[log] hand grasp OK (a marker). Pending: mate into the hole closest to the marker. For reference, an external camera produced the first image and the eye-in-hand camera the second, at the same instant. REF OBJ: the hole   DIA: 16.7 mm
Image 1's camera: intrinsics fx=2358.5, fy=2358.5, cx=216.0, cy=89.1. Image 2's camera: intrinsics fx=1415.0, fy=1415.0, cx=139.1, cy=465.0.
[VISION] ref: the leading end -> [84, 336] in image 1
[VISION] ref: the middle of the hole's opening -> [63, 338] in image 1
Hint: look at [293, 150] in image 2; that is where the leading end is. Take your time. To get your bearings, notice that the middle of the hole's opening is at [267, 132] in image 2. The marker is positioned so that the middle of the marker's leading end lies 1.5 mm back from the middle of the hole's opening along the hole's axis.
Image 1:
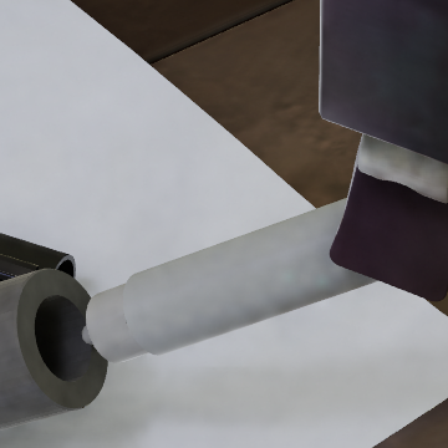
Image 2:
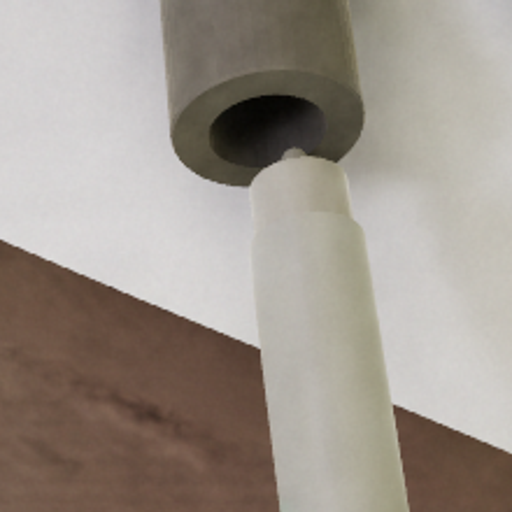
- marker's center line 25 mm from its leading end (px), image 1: [186, 301]
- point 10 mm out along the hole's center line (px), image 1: [104, 326]
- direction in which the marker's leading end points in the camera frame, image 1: [-0.78, 0.32, 0.53]
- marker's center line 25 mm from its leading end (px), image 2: [313, 301]
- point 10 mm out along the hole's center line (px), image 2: [274, 192]
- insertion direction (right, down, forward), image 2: [-0.06, -0.92, 0.40]
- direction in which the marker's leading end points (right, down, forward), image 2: [-0.06, -0.90, 0.43]
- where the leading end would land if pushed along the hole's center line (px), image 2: [292, 142]
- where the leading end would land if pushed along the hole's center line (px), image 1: [78, 338]

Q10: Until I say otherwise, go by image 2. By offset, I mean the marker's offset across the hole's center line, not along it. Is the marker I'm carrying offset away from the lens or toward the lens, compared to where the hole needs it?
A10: It's offset away from the lens.

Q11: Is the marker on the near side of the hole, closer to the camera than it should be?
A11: No

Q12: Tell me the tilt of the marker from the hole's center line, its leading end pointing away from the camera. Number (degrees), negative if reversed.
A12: 2.3

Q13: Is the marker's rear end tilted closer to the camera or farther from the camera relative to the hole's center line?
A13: closer

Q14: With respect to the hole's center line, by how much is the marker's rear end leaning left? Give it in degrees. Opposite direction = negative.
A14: -0.7

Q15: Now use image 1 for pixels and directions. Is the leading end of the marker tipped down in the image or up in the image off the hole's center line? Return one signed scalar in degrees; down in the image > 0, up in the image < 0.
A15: 2.3

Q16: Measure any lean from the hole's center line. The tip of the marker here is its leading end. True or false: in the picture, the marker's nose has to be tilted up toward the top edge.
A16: True

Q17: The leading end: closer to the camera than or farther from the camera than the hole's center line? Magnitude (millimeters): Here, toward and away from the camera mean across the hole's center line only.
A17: 4.4 mm farther

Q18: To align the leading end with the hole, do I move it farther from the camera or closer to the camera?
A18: closer
